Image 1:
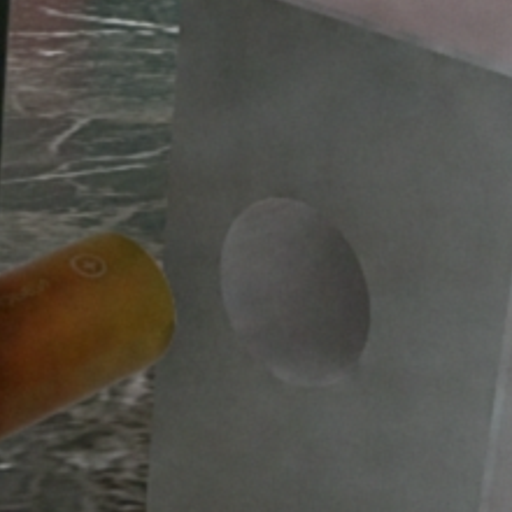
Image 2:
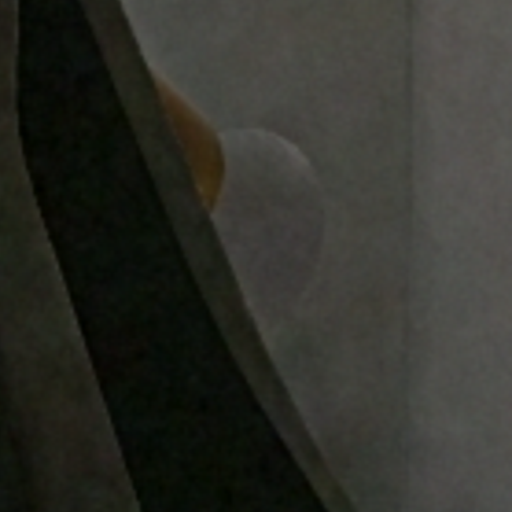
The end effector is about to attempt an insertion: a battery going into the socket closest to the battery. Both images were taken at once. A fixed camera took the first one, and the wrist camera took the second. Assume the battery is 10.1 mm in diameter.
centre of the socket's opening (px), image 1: (293, 293)
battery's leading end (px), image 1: (137, 292)
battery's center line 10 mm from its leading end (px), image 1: (35, 339)
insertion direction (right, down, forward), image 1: [0.62, -0.26, 0.74]
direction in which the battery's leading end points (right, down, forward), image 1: [0.61, -0.32, 0.72]
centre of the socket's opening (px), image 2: (229, 236)
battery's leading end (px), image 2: (168, 194)
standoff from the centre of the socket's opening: 1.4 cm
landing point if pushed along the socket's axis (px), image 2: (267, 274)
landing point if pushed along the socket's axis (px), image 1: (264, 245)
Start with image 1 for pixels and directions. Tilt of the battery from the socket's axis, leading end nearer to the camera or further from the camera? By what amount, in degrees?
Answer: nearer, 1°
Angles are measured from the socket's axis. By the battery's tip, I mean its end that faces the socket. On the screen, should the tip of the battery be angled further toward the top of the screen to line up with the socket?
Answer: No
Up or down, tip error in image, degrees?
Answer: Up 3°
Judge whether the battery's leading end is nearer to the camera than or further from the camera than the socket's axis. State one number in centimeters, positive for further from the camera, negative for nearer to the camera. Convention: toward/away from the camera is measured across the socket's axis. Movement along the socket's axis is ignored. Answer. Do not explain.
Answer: +0.1
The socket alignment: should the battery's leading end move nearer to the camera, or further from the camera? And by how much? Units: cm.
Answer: nearer, 0.1 cm
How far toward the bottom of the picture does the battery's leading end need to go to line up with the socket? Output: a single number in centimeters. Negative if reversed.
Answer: +0.4
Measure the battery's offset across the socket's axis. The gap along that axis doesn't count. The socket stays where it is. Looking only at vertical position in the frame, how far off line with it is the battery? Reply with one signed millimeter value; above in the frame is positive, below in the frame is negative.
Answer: +4 mm
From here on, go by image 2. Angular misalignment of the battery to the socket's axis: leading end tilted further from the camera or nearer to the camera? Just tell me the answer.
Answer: nearer
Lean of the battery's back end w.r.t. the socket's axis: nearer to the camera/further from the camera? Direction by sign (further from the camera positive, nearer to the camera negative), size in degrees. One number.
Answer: +3
